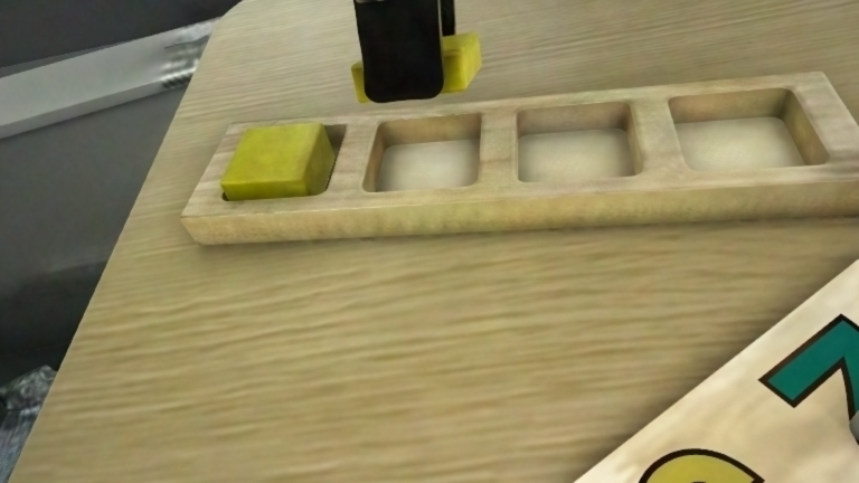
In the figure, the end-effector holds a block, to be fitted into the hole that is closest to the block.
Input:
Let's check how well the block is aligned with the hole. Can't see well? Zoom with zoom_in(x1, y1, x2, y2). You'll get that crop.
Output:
zoom_in(320, 0, 630, 310)
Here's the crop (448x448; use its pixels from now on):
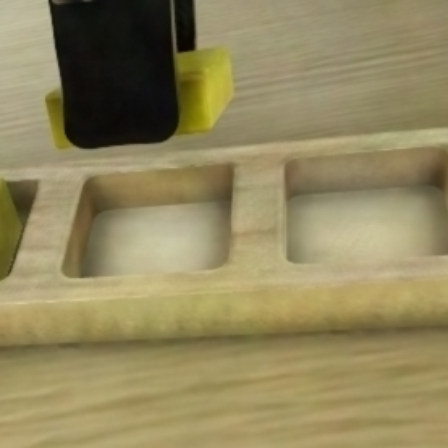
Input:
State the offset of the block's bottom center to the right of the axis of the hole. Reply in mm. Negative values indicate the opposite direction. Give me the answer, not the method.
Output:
+4
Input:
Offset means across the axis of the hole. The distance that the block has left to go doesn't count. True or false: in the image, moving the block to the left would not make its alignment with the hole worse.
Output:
True
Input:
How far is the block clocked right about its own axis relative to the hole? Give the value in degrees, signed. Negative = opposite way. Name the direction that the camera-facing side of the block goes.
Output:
-4.1
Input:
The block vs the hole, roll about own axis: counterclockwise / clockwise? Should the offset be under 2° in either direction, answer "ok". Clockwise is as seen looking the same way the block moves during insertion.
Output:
clockwise
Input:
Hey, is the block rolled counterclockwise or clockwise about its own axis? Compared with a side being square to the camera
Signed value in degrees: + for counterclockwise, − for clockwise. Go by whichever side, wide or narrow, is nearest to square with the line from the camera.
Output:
-15.8
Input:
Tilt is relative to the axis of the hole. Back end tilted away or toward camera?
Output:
away
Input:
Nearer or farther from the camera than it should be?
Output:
nearer
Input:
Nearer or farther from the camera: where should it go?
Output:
farther
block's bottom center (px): (149, 122)
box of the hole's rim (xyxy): [57, 161, 234, 278]
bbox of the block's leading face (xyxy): [54, 96, 235, 151]
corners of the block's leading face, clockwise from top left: (54, 151), (100, 113), (235, 96), (210, 133)
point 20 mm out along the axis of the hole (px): (134, 146)
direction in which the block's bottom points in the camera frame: [0.17, 0.88, 0.45]
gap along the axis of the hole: 29 mm
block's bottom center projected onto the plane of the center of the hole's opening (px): (171, 229)
